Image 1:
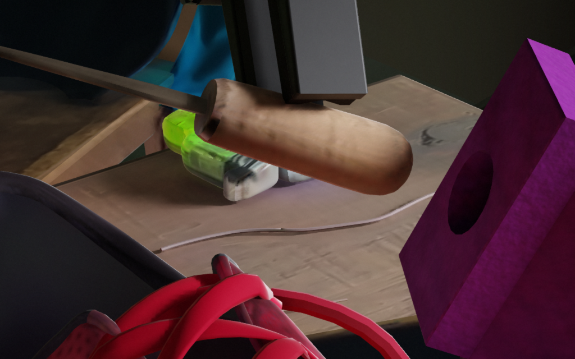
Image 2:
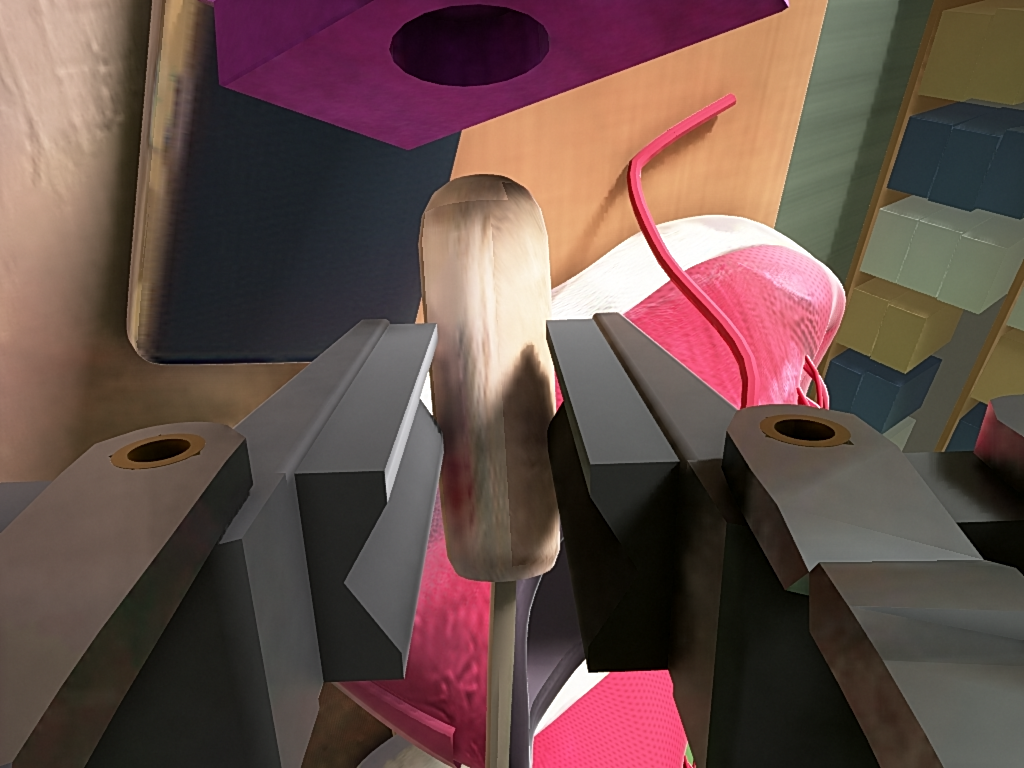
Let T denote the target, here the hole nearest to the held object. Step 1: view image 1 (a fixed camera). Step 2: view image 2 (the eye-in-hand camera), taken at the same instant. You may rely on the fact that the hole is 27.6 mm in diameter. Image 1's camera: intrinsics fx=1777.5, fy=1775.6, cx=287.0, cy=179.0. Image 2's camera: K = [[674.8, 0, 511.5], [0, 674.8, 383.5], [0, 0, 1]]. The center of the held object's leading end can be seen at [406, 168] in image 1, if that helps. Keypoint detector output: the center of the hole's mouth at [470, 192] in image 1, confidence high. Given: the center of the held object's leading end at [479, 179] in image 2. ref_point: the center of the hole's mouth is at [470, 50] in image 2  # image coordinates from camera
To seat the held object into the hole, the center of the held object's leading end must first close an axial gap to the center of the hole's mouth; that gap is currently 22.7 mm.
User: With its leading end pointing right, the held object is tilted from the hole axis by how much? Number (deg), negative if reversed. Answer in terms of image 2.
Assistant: 0

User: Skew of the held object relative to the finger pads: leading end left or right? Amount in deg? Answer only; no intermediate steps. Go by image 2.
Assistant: 2° left

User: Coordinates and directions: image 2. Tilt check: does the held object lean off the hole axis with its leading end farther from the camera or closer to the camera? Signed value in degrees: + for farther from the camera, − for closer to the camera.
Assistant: -2

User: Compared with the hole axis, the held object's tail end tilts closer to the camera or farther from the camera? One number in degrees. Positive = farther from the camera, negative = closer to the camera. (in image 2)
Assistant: 2

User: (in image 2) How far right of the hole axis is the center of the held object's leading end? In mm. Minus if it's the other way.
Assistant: 0.0

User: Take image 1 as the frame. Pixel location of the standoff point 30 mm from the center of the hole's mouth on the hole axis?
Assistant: [385, 163]

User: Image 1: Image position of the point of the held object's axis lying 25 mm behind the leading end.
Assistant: [333, 146]

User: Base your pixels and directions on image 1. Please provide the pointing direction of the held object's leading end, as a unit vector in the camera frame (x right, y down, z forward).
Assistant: [0.90, 0.27, 0.33]

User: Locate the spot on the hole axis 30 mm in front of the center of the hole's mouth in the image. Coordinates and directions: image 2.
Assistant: [482, 222]

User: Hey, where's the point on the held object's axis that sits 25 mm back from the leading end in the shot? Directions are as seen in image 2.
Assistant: [488, 324]

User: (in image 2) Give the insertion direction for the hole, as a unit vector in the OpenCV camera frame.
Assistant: [-0.07, -1.00, 0.01]

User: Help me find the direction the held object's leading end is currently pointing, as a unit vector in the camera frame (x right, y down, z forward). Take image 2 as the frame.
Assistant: [-0.06, -1.00, -0.03]

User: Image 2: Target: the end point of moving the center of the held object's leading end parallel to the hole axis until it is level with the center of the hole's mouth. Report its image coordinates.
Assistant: [470, 48]

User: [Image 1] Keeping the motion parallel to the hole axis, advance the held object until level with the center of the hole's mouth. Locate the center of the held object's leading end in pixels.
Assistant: [470, 190]
